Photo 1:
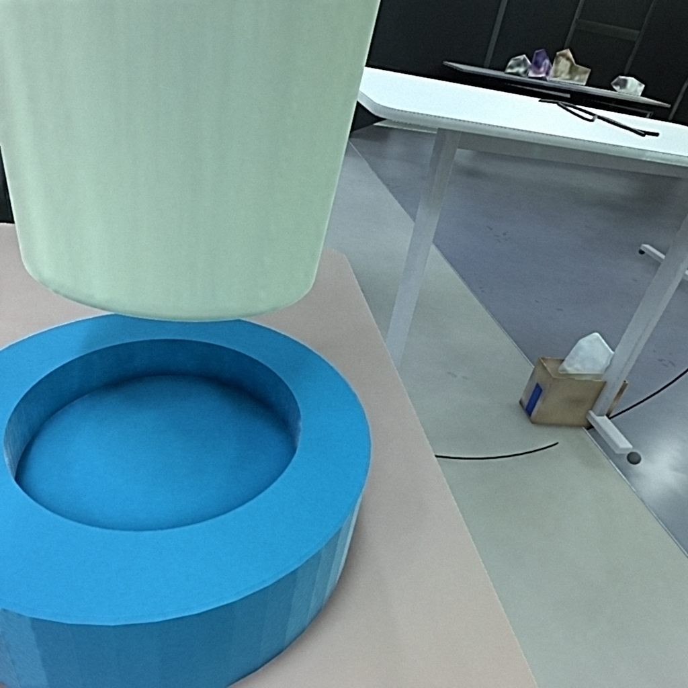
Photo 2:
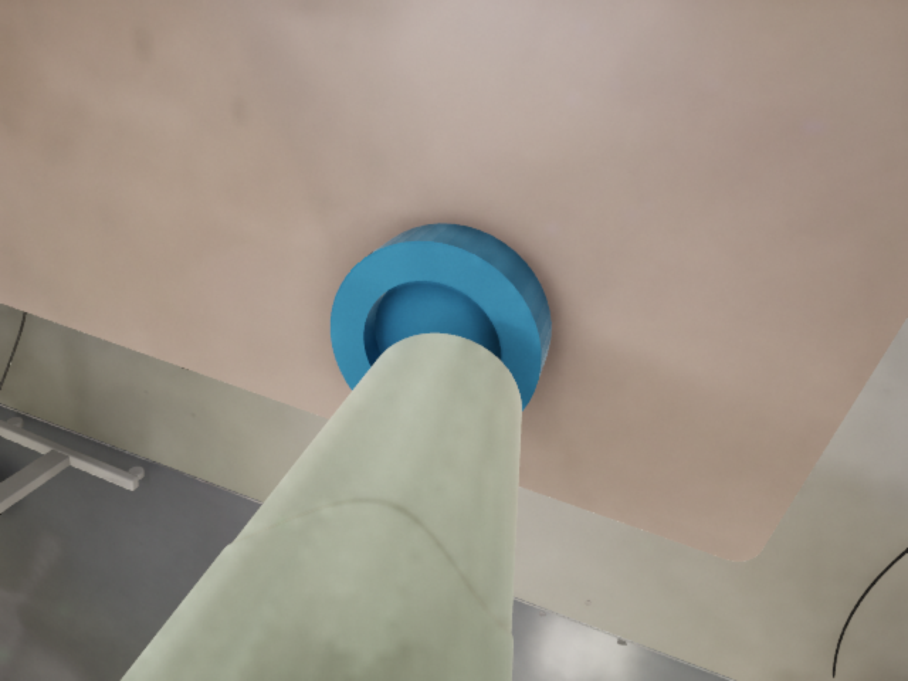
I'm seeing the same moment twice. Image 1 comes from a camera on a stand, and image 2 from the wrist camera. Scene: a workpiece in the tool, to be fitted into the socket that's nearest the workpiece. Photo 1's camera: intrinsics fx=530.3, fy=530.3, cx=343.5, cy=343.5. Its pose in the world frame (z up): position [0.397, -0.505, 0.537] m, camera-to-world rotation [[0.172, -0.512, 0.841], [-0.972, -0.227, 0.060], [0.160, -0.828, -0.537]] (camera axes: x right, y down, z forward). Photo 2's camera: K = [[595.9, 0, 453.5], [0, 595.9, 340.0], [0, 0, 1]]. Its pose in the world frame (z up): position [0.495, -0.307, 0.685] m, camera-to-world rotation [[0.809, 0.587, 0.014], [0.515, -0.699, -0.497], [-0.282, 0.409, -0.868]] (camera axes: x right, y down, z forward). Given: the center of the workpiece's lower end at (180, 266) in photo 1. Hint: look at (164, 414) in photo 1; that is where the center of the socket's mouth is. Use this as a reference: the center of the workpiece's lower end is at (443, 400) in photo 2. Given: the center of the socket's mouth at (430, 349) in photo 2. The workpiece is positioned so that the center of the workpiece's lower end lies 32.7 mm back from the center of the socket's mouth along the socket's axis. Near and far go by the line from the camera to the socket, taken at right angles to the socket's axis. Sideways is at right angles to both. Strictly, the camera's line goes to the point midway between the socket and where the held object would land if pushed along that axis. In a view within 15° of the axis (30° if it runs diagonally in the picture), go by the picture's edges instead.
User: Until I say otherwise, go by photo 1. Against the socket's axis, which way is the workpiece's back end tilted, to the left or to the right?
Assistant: Right

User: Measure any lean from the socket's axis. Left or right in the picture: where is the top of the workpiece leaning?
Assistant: Right

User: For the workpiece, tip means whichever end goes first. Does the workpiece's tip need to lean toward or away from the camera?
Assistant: It needs to lean away from the camera.

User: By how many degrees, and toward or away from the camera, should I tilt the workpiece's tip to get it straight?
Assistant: 6 degrees, away from the camera.

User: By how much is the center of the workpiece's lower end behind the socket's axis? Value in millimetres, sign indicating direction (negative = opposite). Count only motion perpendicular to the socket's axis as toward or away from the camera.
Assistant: 17.4

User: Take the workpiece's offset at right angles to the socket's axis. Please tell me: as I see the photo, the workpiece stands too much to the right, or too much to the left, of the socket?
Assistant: Too much to the right

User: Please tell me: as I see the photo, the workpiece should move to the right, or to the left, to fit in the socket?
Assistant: To the left

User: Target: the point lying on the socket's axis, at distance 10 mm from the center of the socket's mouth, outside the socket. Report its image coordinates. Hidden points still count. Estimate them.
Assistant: (163, 383)

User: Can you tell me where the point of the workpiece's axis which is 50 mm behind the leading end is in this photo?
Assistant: (187, 36)

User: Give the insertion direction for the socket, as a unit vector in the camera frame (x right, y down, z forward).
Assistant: [-0.16, 0.83, 0.54]

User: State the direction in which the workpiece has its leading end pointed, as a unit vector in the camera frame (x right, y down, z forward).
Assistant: [-0.17, 0.88, 0.44]

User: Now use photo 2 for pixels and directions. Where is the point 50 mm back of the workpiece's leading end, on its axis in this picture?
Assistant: (415, 477)

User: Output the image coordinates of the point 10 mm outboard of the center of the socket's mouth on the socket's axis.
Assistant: (423, 358)

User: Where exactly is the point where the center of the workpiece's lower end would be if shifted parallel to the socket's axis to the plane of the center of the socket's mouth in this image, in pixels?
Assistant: (464, 366)

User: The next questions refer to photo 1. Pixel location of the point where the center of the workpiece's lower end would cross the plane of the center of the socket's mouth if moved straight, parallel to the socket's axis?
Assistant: (181, 372)
